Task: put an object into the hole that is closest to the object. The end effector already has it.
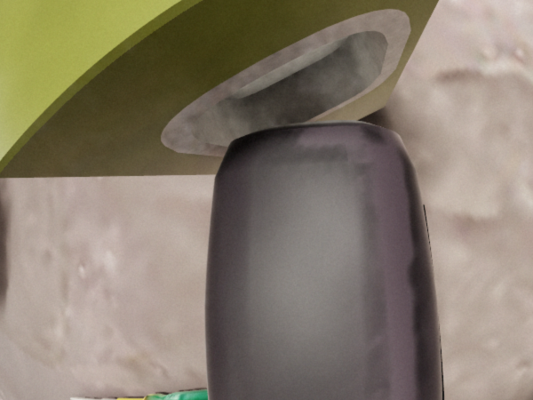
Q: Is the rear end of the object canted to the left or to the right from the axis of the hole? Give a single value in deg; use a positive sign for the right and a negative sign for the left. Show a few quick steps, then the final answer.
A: Leading end at (321, 147)
50 mm back along its center line: (329, 359)
If it were straight, that would be at (410, 323)
The difference has a component of 83.1 px to the left
At about 4.11 px/mm, that's 83.1 / 4.11 = 20.2 mm
Its rear end leans asin(20.2 / 50) = 24° that way, so its leading end points to the right
So: -24

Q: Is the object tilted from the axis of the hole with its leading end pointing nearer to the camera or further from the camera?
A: further
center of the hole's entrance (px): (299, 101)
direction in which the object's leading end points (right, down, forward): [-0.04, -0.98, 0.22]
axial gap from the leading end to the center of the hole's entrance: 12.5 mm
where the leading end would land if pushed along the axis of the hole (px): (299, 101)
